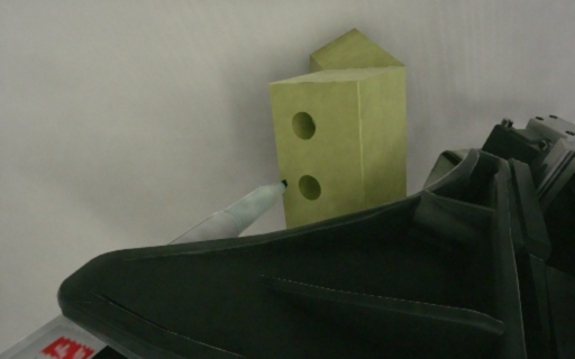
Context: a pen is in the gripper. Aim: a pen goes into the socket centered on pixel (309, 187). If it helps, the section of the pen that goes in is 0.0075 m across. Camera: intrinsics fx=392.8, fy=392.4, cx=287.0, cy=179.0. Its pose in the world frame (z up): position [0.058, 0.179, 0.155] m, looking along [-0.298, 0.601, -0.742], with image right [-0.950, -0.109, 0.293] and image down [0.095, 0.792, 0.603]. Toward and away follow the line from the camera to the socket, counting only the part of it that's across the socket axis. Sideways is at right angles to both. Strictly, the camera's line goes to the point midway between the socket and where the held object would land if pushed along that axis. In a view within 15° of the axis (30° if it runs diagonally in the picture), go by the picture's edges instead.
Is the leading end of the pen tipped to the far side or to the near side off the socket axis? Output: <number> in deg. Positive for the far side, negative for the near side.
3.3

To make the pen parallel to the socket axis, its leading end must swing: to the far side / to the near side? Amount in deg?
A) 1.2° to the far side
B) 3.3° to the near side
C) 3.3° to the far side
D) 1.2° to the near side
B

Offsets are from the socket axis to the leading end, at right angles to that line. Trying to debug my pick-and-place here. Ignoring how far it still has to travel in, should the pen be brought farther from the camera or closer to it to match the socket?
Closer

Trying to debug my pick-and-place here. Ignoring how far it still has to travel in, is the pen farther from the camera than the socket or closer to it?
Farther

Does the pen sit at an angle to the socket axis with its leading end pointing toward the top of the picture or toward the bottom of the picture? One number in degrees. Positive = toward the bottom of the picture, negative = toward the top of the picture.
-4.4

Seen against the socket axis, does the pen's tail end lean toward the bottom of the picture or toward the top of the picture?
Down
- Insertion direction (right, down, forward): [0.60, -0.33, 0.73]

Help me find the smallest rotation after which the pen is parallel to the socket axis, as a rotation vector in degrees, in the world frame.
[1, 5, 0]

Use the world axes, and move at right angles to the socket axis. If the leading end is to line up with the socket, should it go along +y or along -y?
-y
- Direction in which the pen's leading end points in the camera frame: [0.52, -0.37, 0.77]
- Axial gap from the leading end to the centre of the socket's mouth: 2.0 mm
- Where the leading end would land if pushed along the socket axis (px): (289, 180)

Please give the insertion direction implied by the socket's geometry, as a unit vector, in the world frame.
[-0.82, 0.11, -0.57]
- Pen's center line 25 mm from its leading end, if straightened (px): (236, 210)
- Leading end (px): (286, 182)
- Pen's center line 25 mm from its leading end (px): (242, 214)
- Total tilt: 5.5°
